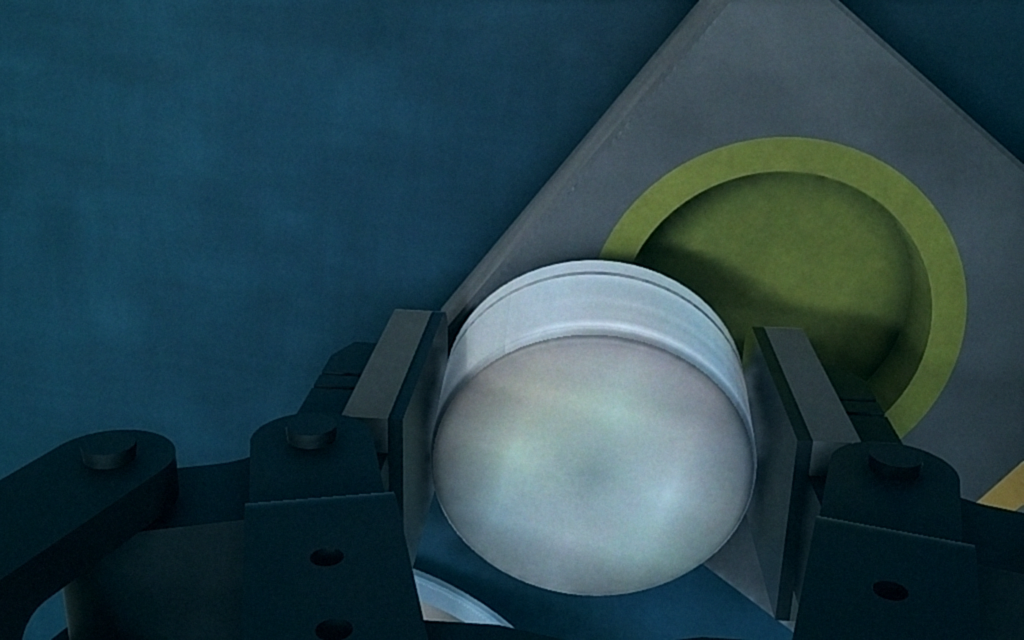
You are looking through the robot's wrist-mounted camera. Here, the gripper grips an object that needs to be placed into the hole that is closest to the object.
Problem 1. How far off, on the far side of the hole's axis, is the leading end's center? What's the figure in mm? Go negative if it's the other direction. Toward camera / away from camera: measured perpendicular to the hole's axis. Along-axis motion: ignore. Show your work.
Leading end at (593, 393), hole at (773, 322)
Gap along the axis ≈ 3.0 mm
Pushed straight in, it lands at (593, 384)
Its miss has a component of 32.0 px farther from the camera
Scale that way ≈ 6.73 px/mm
Offset = 32.0 / 6.73 = 4.8 mm
=> 4.8

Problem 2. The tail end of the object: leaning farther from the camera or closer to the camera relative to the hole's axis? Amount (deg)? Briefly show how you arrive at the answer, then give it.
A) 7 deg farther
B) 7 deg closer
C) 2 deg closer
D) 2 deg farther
If it were straight, the object would be seen about 25° from end-on
It's seen about 32° from end-on
Its tail end leans 32 - 25 = 7° farther from the camera, so its leading end points closer to the camera
=> A

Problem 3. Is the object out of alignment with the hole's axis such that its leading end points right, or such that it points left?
right
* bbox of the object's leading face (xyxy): [445, 259, 743, 512]
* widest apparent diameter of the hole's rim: 316 px
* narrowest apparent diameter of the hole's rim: 285 px
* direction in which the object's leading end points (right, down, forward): [0.07, -0.48, 0.87]
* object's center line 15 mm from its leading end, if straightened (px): (592, 443)
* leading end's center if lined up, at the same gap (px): (776, 330)
